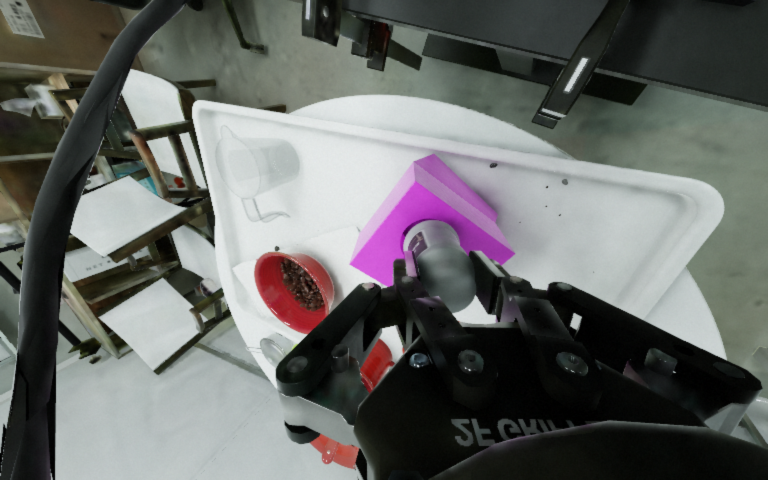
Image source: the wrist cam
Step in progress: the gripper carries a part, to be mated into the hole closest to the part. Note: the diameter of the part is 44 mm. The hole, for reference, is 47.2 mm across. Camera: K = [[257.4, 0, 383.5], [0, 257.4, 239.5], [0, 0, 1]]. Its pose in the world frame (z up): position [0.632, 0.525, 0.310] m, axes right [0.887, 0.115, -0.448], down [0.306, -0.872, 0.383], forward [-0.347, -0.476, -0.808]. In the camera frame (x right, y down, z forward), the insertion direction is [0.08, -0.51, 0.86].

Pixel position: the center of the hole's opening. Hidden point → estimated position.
(427, 243)
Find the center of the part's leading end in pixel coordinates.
(431, 246)
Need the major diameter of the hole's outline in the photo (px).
57
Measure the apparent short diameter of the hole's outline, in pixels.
47
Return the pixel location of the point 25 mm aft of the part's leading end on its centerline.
(436, 259)
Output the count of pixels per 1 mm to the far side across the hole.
1.0
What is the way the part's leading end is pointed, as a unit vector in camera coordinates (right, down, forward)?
[0.02, -0.34, 0.94]
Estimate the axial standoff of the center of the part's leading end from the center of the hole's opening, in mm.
12.7
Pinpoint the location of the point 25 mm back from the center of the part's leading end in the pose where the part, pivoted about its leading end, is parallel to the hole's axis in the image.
(433, 264)
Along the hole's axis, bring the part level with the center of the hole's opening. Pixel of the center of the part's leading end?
(429, 238)
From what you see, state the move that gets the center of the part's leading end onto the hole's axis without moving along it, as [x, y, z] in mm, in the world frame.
[-0.6, -5.4, 0.0]
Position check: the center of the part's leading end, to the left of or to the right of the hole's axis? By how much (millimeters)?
2.2 mm right
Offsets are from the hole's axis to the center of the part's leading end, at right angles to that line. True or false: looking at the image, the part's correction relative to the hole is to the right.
False
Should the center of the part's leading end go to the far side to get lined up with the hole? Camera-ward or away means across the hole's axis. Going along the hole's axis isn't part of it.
yes
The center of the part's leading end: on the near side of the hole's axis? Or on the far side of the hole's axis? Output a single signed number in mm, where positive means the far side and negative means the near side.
-5.0
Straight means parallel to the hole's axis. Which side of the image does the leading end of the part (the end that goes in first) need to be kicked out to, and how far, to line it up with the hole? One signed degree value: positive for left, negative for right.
-5.4°
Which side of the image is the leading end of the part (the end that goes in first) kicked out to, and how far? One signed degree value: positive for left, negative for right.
5.4°
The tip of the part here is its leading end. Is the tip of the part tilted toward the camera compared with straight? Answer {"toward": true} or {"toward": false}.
{"toward": false}
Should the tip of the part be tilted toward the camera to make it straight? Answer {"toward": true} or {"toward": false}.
{"toward": true}
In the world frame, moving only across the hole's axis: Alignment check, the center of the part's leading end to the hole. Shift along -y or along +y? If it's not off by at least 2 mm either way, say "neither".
-y
